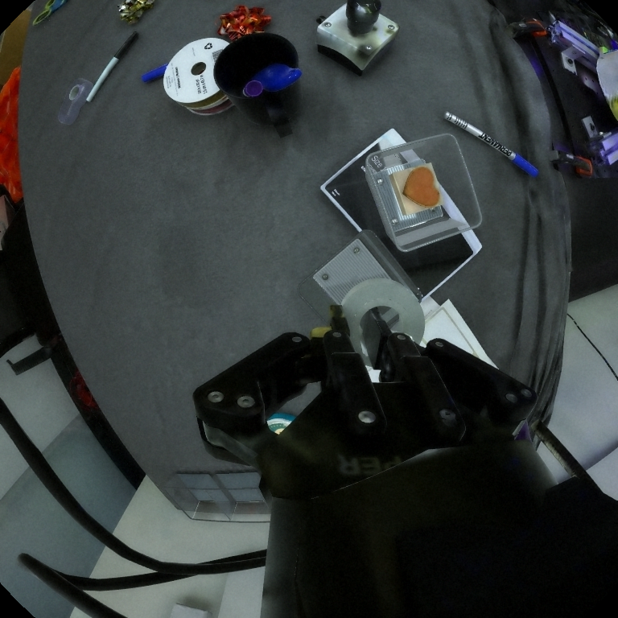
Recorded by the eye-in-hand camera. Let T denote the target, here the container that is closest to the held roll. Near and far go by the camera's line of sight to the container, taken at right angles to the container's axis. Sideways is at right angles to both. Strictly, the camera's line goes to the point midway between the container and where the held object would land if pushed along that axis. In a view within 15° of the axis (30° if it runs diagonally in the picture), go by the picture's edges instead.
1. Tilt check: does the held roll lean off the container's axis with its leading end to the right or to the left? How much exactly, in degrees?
4° right

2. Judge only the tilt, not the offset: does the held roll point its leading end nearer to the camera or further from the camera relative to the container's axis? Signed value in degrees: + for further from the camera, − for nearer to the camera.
+5

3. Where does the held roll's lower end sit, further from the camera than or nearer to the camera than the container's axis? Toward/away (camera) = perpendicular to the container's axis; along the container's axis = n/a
Nearer

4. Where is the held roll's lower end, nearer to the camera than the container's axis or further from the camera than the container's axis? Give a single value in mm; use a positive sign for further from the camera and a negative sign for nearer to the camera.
-12

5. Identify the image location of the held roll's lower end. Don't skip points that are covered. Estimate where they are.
(379, 318)

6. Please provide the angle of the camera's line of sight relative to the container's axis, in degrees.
17

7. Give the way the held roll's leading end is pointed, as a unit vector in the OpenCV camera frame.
[0.15, -0.27, 0.95]

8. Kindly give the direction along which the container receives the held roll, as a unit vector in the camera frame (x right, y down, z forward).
[0.05, -0.31, 0.95]

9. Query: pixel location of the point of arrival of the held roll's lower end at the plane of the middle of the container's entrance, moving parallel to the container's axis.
(359, 282)
